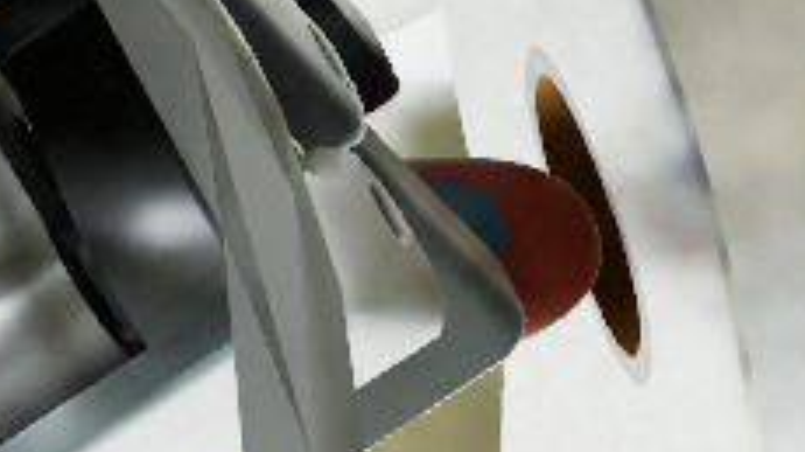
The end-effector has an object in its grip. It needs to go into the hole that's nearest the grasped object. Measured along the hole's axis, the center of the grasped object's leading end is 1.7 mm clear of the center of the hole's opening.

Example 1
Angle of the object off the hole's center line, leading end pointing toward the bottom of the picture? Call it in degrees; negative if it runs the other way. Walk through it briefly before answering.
Leading end at x=596, y=230
10 mm back along its center line: x=473, y=253
If it were straight, that would be at x=472, y=264
The difference has a component of 10.7 px toward the top of the picture
At about 13.16 px/mm, that's 10.7 / 13.16 = 0.8 mm
Its rear end leans asin(0.8 / 10) = 5° that way, so its leading end points toward the bottom of the picture
Answer: 5

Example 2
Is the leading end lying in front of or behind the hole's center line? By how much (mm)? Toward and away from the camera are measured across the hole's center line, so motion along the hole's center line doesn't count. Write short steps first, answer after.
Leading end at x=596, y=230, hole at x=587, y=215
Gap along the axis ≈ 1.7 mm
Pushed straight in, it lands at x=617, y=224
Its miss has a component of 26.0 px toward the viewer
Scale that way ≈ 3.0 px/mm
Offset = 26.0 / 3.0 = 8.7 mm
Answer: 8.7 mm in front

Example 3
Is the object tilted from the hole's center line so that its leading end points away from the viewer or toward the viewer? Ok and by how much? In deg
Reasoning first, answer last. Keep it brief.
If it were straight, the object would be seen about 77° from end-on
It's seen about 71° from end-on
Its rear end leans 77 - 71 = 6° toward the viewer, so its leading end points away from the viewer
Answer: 6° away
